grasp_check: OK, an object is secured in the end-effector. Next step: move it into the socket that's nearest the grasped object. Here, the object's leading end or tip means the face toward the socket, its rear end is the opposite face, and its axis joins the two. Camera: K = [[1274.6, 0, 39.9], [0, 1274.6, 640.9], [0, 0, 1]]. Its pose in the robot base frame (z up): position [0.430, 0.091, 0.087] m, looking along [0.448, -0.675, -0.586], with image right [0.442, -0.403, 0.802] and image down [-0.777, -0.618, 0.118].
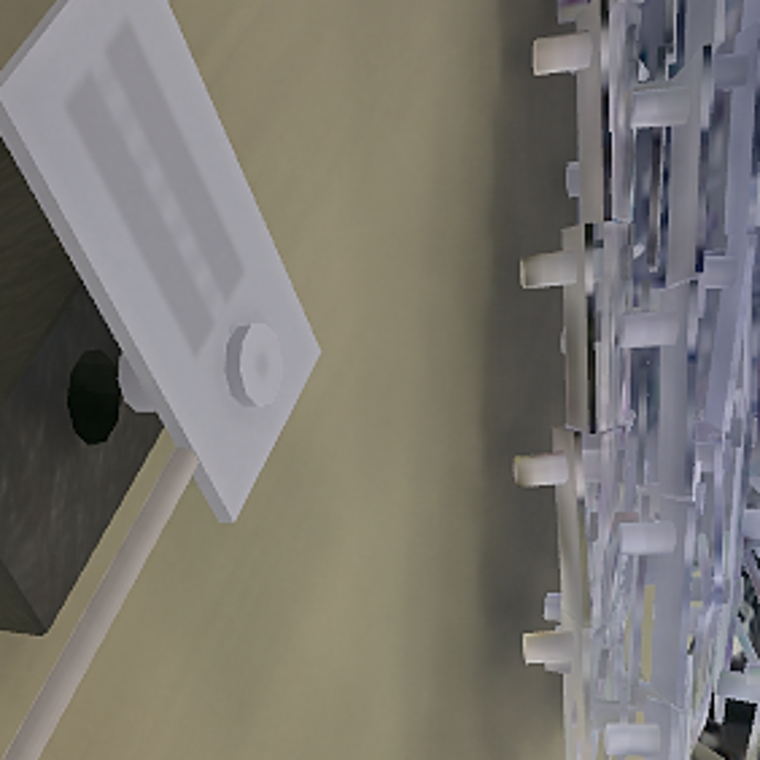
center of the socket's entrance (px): (95, 397)
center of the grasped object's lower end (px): (139, 375)
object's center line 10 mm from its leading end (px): (241, 366)
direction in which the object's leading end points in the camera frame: [-0.76, -0.06, 0.64]
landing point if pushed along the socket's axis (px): (108, 375)
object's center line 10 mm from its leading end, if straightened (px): (245, 375)
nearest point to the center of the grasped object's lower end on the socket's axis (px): (126, 397)

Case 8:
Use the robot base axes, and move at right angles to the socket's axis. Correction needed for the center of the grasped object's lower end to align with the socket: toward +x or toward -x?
-x

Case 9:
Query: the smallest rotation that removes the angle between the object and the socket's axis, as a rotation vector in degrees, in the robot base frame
[5, 0, 0]

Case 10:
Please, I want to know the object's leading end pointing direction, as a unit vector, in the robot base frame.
[0.00, -0.09, -1.00]

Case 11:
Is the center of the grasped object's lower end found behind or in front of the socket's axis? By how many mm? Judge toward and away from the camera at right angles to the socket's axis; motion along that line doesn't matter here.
2.1 mm behind

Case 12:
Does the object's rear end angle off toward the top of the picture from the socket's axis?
yes

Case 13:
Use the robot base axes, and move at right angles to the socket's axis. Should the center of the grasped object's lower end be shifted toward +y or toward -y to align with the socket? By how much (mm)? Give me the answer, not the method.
0.0 mm

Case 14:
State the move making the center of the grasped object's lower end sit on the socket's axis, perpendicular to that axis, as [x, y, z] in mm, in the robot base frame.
[-2.8, 0.0, 0.0]

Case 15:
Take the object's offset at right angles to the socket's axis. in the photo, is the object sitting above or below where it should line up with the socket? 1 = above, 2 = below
1

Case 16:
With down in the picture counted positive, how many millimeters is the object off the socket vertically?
-1.8 mm
